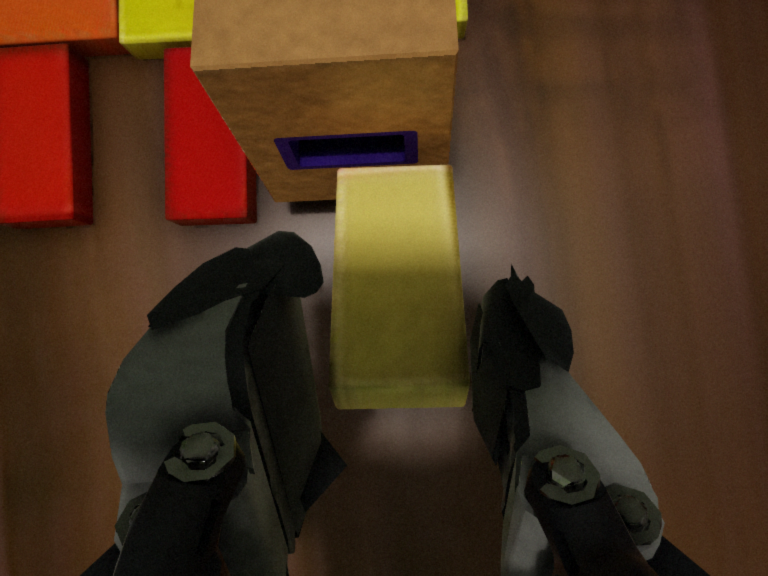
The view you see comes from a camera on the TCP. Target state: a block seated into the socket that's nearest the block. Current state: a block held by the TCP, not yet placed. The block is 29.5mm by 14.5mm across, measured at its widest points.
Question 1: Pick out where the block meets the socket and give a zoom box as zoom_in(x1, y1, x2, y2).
zoom_in(220, 50, 610, 440)
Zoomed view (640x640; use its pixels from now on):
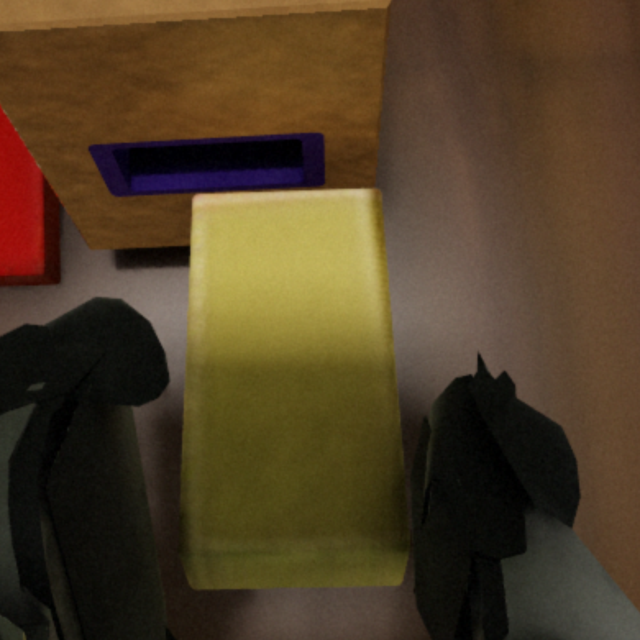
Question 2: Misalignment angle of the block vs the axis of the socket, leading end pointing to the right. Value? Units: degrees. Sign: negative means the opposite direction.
1.2
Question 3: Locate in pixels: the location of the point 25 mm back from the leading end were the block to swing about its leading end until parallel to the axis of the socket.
(292, 366)
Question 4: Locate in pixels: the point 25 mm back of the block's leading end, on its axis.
(290, 348)
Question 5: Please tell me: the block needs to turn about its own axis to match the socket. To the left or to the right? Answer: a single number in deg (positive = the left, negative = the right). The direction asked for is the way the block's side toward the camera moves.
1.5
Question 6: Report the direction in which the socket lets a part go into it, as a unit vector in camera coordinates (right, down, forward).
[-0.03, -0.97, 0.25]
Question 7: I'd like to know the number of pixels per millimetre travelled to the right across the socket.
6.0
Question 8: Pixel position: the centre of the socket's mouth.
(211, 166)
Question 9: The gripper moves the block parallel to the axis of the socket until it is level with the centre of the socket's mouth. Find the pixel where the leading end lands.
(285, 161)
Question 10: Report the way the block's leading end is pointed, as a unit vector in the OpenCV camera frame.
[-0.01, -0.87, 0.50]
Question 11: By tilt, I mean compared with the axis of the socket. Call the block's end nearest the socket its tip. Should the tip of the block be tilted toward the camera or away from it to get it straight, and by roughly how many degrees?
Toward the camera, 15.4°
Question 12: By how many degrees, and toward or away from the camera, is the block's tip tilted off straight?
15.4 degrees, away from the camera.
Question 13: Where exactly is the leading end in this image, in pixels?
(287, 218)
